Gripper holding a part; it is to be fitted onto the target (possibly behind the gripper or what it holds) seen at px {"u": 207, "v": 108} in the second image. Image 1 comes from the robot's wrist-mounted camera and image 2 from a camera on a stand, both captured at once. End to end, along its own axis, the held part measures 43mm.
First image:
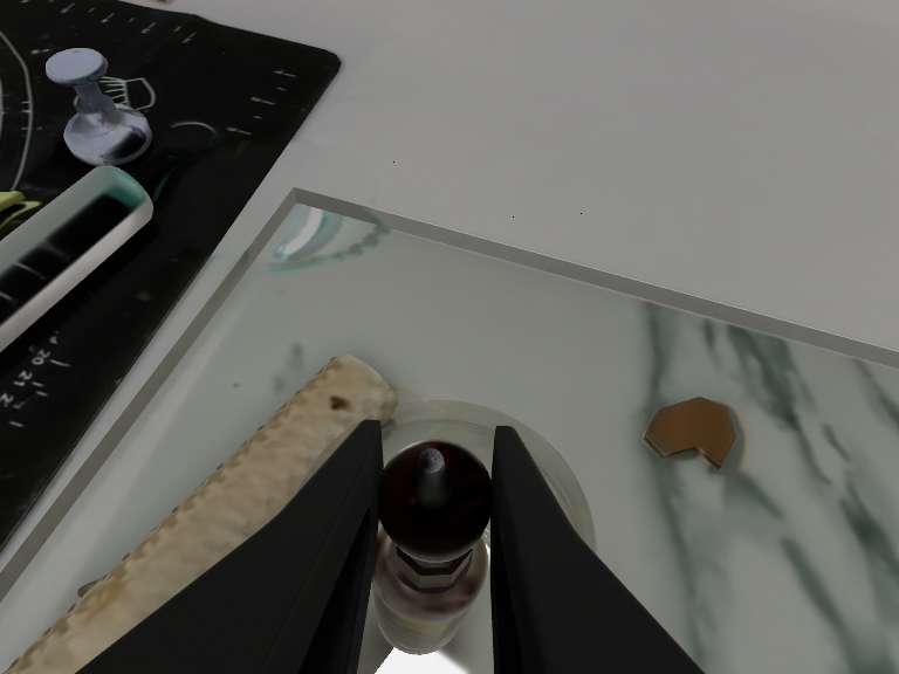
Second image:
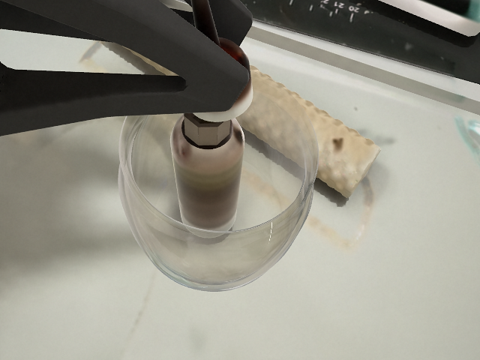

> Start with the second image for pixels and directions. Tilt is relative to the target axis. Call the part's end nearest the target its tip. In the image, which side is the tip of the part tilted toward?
Right
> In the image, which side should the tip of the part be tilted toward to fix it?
Left
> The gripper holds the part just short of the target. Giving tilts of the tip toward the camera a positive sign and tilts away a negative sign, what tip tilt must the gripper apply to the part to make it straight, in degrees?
-4°
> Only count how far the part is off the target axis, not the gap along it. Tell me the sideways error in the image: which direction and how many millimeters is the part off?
Right, 4.0 mm
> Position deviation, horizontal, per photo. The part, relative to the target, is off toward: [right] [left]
Right
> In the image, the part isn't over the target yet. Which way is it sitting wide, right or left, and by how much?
Right, 4.0 mm
